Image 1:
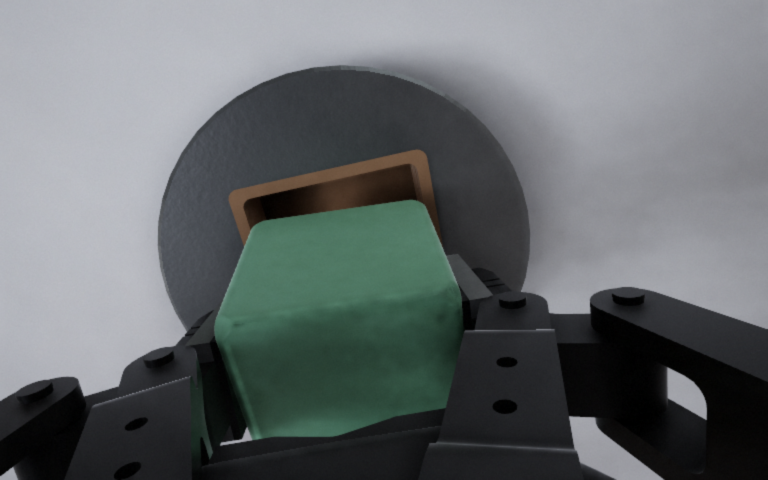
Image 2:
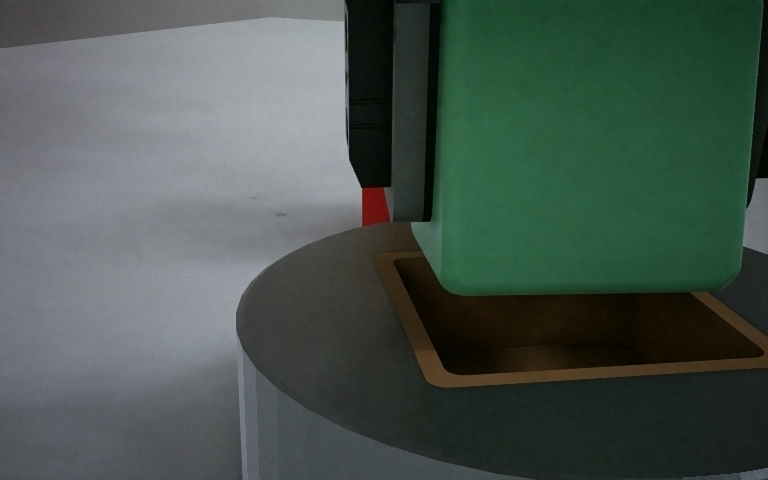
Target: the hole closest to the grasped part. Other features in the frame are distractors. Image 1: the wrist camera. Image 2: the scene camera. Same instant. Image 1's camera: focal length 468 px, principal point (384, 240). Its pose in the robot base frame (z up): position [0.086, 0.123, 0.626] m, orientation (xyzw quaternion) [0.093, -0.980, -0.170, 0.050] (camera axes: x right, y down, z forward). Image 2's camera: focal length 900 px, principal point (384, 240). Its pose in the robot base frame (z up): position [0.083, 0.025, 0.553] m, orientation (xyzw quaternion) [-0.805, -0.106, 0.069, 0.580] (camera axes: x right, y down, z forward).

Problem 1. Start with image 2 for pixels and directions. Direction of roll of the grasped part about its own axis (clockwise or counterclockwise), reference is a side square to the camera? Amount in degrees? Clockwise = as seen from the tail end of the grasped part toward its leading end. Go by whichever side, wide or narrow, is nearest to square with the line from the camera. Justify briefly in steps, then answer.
Across its leading end, its midline runs from (425, 264) to (682, 260)
Square to the camera, that would run from (425, 256) to (691, 268)
So it's rolled about 15° counterclockwise
=> Counterclockwise, 15°

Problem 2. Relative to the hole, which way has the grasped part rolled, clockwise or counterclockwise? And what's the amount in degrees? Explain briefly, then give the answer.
Across its leading end, its midline runs from (425, 264) to (682, 260)
Matched to the hole, that would run from (426, 266) to (677, 258)
So it's rolled about 5° clockwise
=> Clockwise, 5°

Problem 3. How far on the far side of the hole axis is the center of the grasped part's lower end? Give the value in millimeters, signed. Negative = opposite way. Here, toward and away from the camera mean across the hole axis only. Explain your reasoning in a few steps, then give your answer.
Image 2: leading end at (555, 262), hole at (557, 301)
Image 1: leading end at (350, 280), hole at (349, 262)
Let g be the gap along the axis, d the offset away from image 2's camera, and s the offset to the right in image 2
s ≈ -0.9 mm
In image 2 it looks 7.0 mm out along the axis: 0.93 g + 0.37 d = 7.0
In image 1 it looks 5.4 mm out along the axis: 0.39 g + 0.92 d - 0.11 s = 5.4
Solving: g = 6.3 mm, d = 3.1 mm
=> +3.1

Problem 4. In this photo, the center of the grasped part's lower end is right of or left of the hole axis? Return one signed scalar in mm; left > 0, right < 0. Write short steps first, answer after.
Leading end at (555, 262), hole at (557, 301)
Gap along the axis ≈ 6.2 mm
Pushed straight in, it lands at (552, 294)
Its miss has a component of 5.0 px left
Scale that way ≈ 5.62 px/mm
Offset = 5.0 / 5.62 = 0.9 mm
=> +0.9

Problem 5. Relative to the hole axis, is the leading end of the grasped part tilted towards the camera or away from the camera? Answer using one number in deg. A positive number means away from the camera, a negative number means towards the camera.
-7

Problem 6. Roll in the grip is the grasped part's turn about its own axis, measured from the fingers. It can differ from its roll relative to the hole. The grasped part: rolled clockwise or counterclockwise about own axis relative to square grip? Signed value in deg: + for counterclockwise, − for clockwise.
0

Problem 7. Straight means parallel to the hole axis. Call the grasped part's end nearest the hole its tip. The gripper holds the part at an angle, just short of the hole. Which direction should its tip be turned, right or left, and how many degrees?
Left, 2 degrees

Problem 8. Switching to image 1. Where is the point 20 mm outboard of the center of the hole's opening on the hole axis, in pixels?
(348, 291)

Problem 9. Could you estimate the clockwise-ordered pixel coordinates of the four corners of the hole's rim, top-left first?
(240, 200), (415, 161), (444, 316), (290, 350)

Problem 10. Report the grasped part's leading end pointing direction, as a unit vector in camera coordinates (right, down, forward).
[-0.08, -0.45, 0.89]

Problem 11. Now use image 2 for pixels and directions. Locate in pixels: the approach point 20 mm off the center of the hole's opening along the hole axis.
(565, 193)

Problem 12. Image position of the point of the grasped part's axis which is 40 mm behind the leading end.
(564, 35)

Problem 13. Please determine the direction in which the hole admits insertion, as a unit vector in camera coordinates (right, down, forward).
[-0.01, 0.95, 0.32]

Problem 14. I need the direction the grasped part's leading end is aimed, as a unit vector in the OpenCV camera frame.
[0.00, 0.98, 0.20]

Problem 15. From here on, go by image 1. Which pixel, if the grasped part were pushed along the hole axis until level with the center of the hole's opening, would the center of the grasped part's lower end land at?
(350, 272)

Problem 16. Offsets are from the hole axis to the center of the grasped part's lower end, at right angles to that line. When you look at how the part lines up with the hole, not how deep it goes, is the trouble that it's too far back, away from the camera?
Yes

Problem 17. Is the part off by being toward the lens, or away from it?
Away from the lens, 3.3 mm.
